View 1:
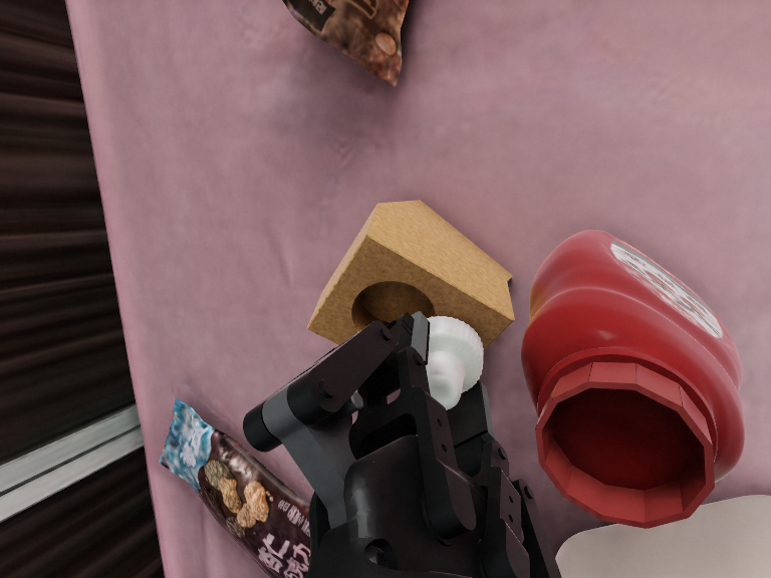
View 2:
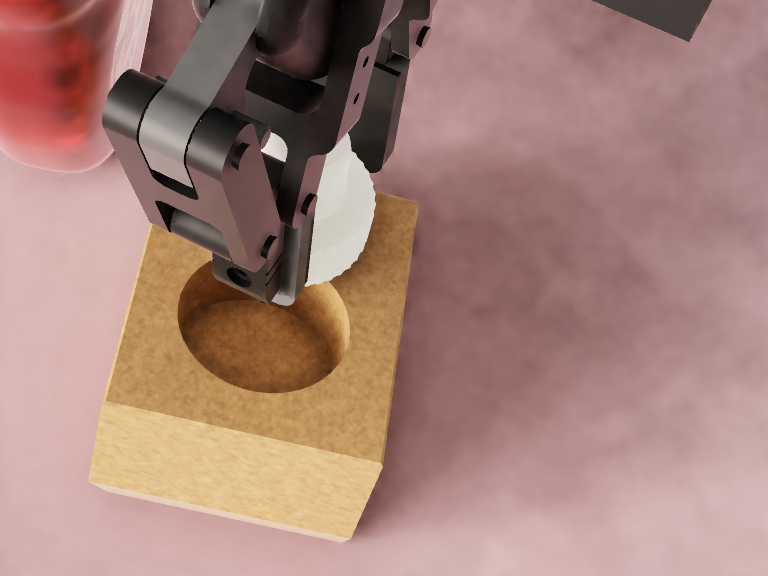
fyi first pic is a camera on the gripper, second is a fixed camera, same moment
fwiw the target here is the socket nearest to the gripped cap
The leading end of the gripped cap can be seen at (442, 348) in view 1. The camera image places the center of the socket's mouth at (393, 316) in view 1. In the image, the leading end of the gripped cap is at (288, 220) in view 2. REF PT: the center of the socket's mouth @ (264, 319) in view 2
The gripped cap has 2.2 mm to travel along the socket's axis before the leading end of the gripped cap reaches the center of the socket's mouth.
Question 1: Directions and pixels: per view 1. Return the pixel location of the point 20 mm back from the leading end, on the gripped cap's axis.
(439, 375)

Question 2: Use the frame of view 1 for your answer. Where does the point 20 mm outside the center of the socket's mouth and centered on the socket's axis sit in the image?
(388, 343)

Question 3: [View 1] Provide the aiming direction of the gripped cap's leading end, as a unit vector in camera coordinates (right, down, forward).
[0.18, -0.49, 0.85]

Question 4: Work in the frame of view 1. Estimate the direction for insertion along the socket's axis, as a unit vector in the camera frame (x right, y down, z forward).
[0.12, -0.55, 0.83]

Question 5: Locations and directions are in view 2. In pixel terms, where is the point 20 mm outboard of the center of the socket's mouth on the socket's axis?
(279, 269)

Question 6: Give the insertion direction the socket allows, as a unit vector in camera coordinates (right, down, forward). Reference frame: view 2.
[-0.23, 0.59, 0.78]

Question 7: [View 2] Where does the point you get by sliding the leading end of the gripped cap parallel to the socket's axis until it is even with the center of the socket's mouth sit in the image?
(286, 226)

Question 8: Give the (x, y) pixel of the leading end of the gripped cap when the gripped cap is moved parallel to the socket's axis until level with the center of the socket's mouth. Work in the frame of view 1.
(442, 345)

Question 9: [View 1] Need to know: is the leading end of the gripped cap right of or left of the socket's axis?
right

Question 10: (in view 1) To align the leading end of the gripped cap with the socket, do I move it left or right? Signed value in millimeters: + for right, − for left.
-25.5

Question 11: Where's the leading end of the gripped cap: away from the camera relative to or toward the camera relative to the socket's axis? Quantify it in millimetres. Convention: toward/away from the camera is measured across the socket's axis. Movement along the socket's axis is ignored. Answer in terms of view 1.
14.9 mm away

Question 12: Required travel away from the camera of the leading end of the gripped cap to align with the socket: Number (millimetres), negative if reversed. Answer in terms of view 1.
-14.9

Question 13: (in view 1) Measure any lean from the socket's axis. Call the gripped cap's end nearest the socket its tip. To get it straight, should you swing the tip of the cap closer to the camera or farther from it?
closer

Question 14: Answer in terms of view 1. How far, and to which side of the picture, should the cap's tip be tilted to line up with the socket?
3° to the left

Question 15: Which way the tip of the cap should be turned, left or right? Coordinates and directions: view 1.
It should be turned to the left.
